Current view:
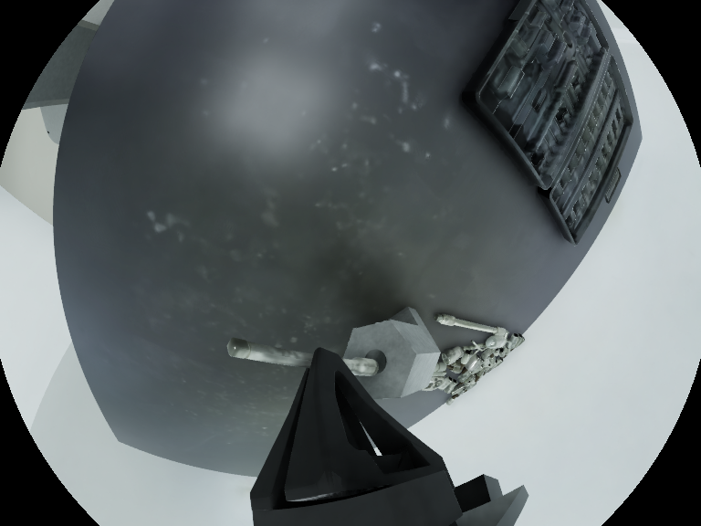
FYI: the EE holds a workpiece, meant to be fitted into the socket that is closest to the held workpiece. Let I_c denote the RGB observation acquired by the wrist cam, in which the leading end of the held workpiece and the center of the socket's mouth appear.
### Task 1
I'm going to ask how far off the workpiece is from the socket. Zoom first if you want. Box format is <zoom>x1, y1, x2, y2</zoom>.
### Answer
<zoom>330, 320, 430, 420</zoom>
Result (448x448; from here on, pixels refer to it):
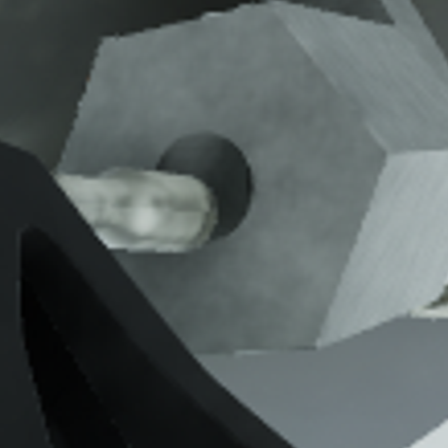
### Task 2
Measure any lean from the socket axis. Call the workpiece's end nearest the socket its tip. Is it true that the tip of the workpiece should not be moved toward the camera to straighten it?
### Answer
Yes
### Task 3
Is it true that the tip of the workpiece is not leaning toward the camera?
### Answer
No
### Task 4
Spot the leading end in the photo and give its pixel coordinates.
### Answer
x=189, y=213
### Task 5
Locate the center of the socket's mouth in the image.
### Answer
x=201, y=187
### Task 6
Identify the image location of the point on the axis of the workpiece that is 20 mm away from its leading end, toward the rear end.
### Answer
x=103, y=206
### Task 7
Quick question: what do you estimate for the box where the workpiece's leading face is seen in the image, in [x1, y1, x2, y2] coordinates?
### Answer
[157, 176, 221, 250]
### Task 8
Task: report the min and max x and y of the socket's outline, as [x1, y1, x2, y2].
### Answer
[152, 131, 253, 243]
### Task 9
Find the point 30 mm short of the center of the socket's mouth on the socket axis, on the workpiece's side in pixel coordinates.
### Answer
x=83, y=192
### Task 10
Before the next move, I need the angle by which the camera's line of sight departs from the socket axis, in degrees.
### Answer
30°
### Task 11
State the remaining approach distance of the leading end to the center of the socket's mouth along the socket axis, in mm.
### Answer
5.0 mm
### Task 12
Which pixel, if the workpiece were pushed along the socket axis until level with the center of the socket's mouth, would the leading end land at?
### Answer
x=206, y=211
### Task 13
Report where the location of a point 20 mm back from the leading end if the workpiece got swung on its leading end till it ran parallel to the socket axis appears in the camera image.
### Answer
x=110, y=220
